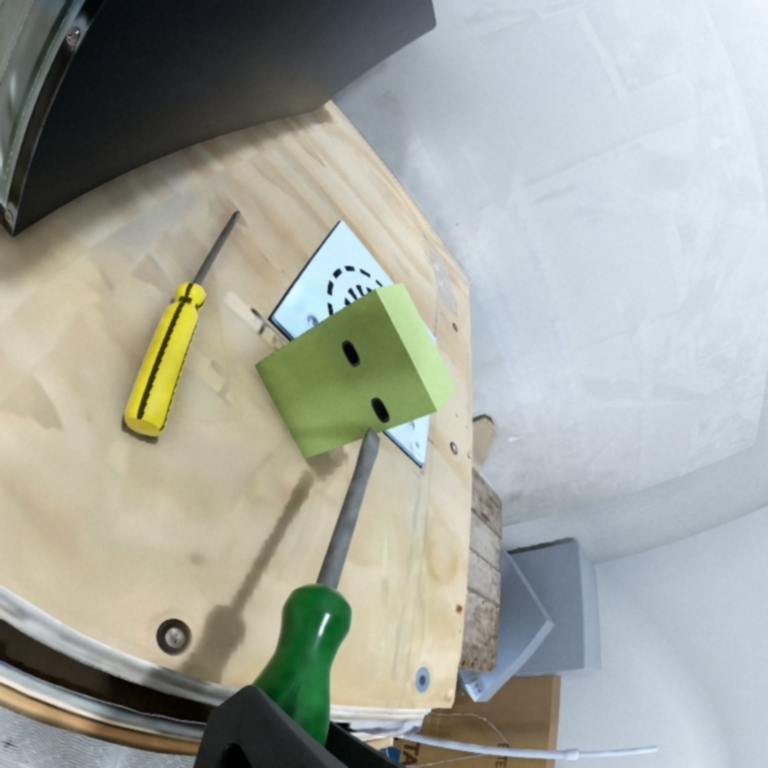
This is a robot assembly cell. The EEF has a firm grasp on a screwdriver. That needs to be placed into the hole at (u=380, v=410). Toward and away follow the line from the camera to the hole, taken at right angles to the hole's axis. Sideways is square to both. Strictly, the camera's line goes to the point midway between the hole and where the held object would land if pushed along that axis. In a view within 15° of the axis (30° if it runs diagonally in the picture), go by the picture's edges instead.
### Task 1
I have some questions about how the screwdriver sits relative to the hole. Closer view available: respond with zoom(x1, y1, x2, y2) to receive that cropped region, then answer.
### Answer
zoom(300, 360, 410, 470)
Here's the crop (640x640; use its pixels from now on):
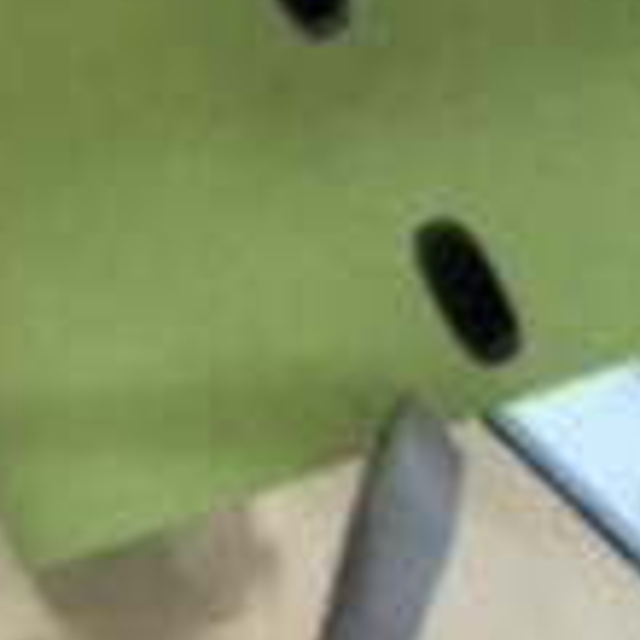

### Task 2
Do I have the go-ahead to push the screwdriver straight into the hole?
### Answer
Not yet. Tilt the screwdriver's tail end 17° up in the image and 4° away from the camera, pivoting on its leading end. Move the screwdriver 5.3 mm up in the image and 8.4 mm towards the camera. Then slide it straight in.
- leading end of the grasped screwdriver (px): (434, 423)
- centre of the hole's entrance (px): (468, 292)
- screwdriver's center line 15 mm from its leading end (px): (393, 553)
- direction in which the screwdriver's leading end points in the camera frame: [0.16, -0.47, 0.87]
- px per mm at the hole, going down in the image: 14.1
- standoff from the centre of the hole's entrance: 2.3 mm
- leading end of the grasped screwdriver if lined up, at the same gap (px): (454, 304)
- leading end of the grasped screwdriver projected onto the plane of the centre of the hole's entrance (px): (448, 410)
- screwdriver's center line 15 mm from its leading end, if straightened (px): (336, 516)
